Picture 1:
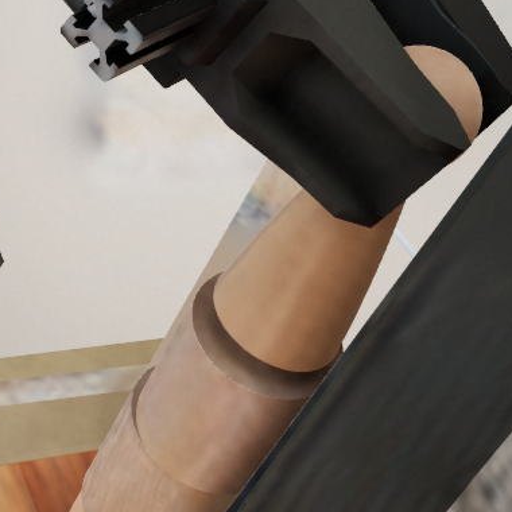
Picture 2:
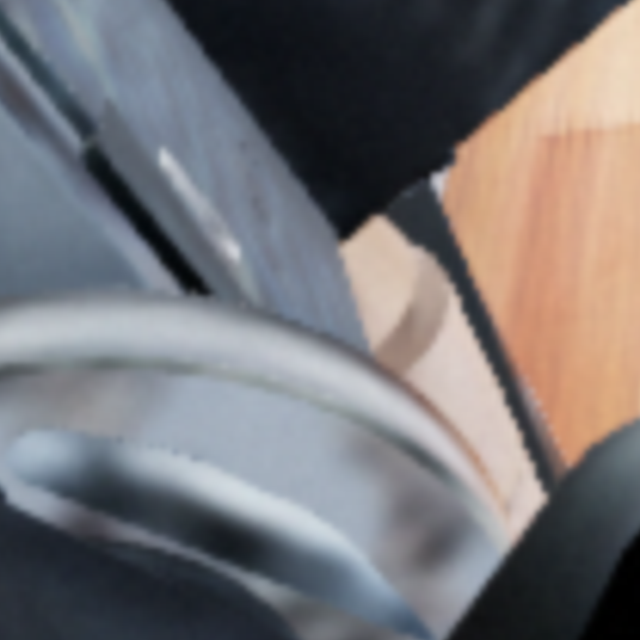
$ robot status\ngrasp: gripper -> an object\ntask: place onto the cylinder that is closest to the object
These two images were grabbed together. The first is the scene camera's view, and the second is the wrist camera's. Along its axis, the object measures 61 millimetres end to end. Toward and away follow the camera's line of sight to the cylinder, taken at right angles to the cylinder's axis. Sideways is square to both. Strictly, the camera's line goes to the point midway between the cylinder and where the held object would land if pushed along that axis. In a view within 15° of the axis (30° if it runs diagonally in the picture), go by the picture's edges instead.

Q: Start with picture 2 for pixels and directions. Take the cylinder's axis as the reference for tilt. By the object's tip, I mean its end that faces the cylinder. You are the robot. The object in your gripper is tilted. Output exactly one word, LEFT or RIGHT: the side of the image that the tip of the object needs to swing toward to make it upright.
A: LEFT
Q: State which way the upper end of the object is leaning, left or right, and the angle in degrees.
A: Left, 7 degrees
